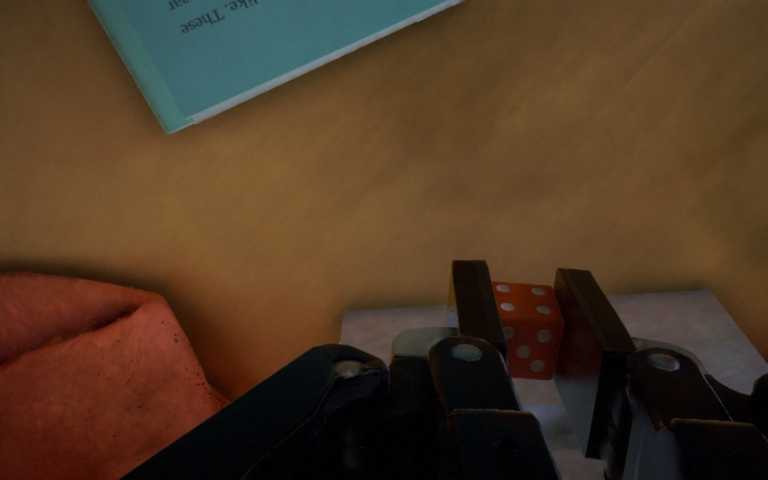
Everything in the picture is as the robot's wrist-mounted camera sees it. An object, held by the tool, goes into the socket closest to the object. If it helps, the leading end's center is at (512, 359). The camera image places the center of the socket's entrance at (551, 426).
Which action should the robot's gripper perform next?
Tilt the object's tail end 9° left, pivoting on its leading end. Move the object 8.3 mm right. Then slide it straight in.

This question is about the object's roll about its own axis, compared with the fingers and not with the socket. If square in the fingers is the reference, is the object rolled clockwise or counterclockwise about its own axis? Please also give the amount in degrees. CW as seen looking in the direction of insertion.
0°
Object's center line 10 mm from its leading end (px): (520, 319)
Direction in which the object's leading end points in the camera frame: [-0.08, 0.89, 0.45]
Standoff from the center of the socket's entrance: 16.7 mm
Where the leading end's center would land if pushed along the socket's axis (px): (513, 423)
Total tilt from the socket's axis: 9°
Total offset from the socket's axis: 8.3 mm
